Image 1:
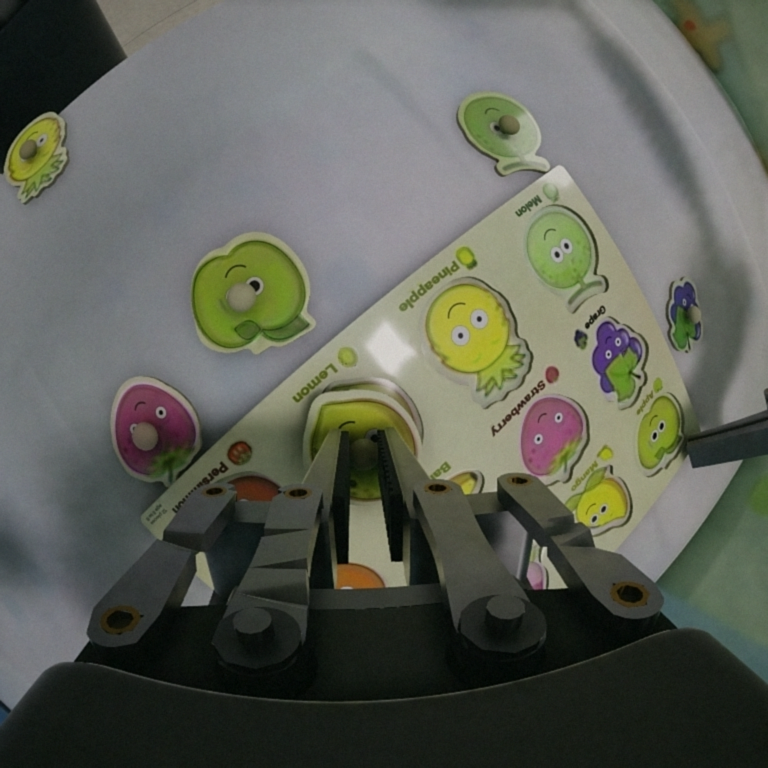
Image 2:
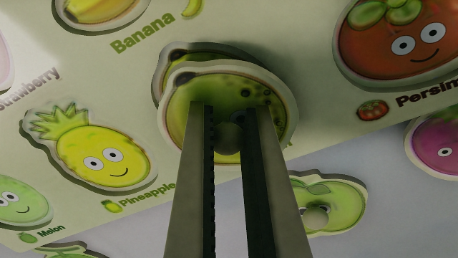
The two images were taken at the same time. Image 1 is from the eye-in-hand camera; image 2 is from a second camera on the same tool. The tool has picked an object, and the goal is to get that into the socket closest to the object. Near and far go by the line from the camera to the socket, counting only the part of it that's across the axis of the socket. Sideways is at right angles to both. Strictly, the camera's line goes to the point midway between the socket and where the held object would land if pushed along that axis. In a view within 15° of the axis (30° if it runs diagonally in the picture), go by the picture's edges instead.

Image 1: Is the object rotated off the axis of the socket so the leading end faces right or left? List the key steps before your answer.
Leading end at (362, 448)
10 mm back along its center line: (363, 455)
If it were straight, that would be at (366, 454)
The difference has a component of 2.8 px left
At about 2.53 px/mm, that's 2.8 / 2.53 = 1.1 mm
Its back end leans asin(1.1 / 10) = 6° that way, so its leading end points right
Answer: Right
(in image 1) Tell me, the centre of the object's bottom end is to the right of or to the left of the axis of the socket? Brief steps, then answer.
Leading end at (362, 448), socket at (369, 435)
Gap along the axis ≈ 12.5 mm
Pushed straight in, it lands at (359, 441)
Its miss has a component of 12.4 px left
Scale that way ≈ 2.21 px/mm
Offset = 12.4 / 2.21 = 5.6 mm
Answer: Left
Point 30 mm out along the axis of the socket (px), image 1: (381, 452)
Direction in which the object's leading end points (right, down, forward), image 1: [-0.08, -0.11, 0.99]
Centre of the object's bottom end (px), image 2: (226, 118)
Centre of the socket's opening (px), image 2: (216, 99)
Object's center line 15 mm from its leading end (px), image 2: (228, 148)
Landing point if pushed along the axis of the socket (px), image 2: (229, 96)
